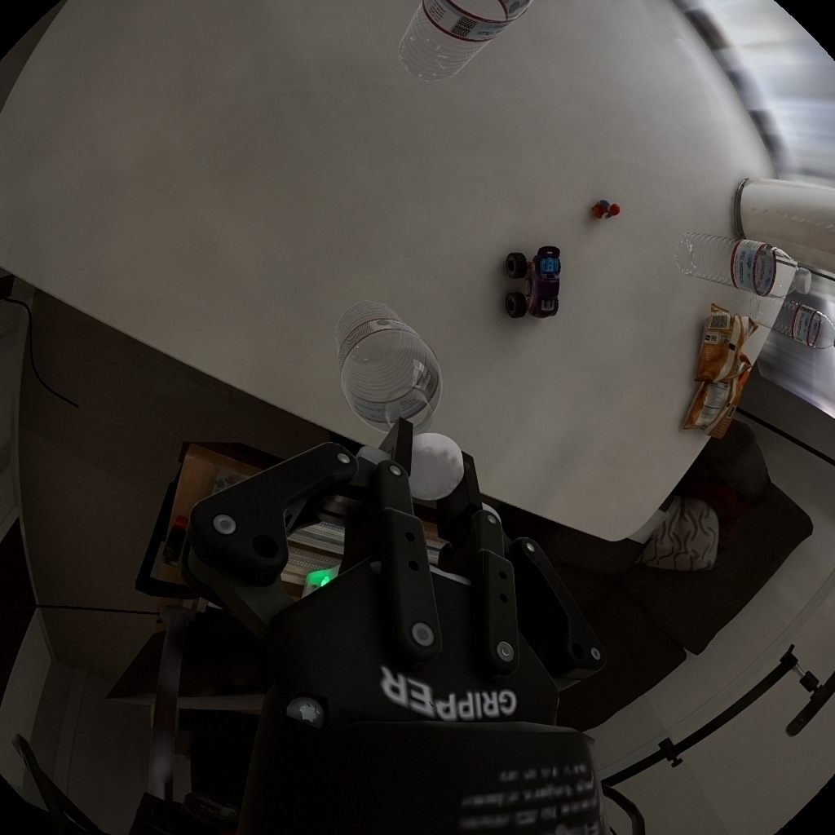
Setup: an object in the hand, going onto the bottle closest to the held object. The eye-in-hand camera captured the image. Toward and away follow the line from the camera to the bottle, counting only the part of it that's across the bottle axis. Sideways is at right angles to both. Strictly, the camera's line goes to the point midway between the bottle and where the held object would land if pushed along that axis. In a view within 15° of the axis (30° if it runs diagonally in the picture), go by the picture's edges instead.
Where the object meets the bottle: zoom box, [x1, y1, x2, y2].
[340, 350, 500, 510]
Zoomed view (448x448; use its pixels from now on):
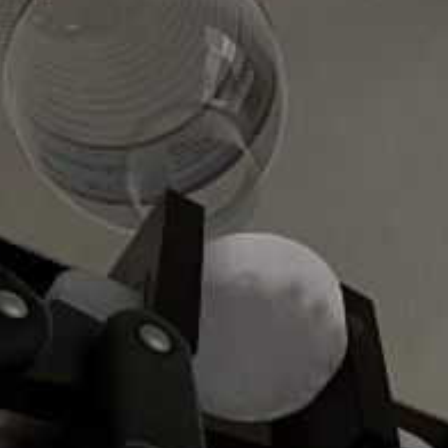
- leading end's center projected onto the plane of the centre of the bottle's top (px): (203, 213)
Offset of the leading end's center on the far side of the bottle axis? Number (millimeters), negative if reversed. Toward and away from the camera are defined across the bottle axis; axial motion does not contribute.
+3.6
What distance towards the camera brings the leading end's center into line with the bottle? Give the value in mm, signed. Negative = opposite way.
+3.6
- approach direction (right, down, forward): [-0.24, -0.45, 0.86]
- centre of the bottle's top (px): (200, 195)
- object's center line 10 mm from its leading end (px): (252, 348)
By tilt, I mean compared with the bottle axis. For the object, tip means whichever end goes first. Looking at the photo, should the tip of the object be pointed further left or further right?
It should be pointed further left.
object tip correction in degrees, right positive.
-14
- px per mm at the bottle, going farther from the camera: 4.8
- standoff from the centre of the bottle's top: 32.1 mm
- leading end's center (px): (251, 310)
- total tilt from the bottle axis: 15 degrees
